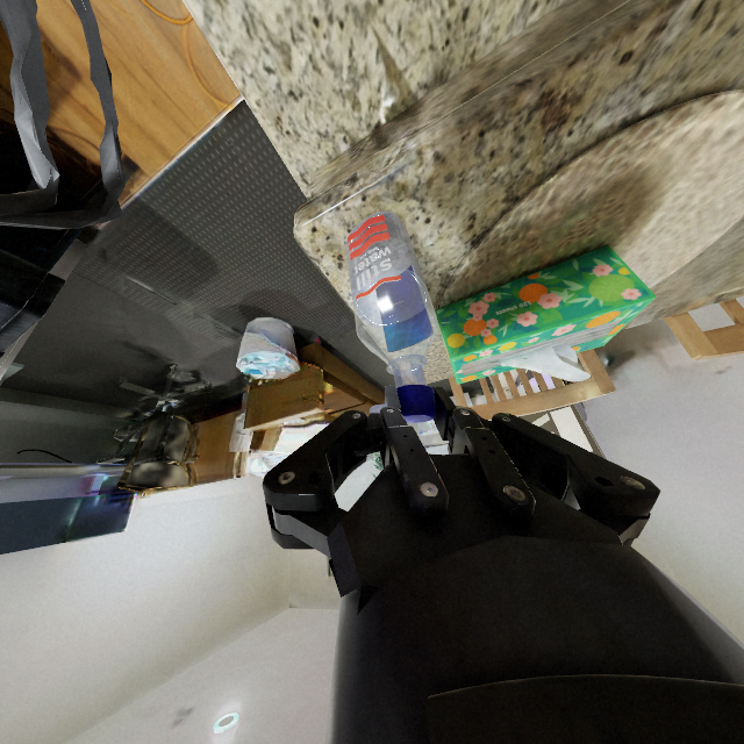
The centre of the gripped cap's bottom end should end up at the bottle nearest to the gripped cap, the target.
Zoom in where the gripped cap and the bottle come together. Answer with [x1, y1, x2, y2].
[360, 330, 480, 450]
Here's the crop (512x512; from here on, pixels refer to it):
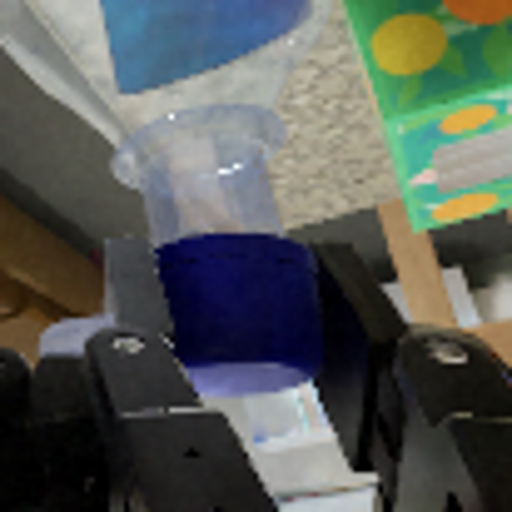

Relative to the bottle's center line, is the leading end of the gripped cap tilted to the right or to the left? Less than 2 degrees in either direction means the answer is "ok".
right

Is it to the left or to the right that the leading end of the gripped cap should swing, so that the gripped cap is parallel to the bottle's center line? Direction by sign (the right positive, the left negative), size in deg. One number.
-9.2

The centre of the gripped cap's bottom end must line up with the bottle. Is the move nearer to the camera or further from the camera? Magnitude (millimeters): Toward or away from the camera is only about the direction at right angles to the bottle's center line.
Hard to tell from this view: probably between 5.0 mm nearer and 6.0 mm further. I'd look again from closer, or from another side.
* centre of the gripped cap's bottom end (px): [227, 263]
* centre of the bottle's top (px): [220, 244]
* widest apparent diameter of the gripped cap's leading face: 171 px
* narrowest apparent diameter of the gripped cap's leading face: 59 px
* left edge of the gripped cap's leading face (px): [143, 268]
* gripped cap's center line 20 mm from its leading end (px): [234, 377]
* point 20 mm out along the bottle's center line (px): [246, 353]
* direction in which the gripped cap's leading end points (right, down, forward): [0.02, -0.90, 0.43]
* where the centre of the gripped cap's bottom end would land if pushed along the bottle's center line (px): [221, 239]
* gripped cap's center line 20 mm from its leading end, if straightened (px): [254, 375]
